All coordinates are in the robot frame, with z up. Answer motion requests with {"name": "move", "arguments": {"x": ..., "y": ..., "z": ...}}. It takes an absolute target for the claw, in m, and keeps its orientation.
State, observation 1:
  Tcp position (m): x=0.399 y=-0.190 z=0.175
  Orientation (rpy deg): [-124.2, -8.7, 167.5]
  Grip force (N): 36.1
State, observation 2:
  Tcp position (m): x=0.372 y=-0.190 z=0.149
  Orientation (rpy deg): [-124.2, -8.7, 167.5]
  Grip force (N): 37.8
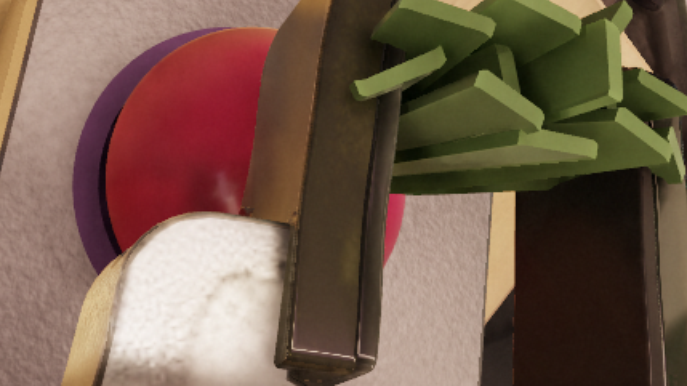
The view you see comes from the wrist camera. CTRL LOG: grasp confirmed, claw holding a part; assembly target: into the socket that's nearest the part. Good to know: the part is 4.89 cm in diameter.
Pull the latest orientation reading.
[-124.2, -8.7, 167.5]
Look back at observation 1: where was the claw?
x=0.399 y=-0.190 z=0.175
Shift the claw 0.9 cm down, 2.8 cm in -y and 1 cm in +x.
{"name": "move", "arguments": {"x": 0.382, "y": -0.218, "z": 0.140}}
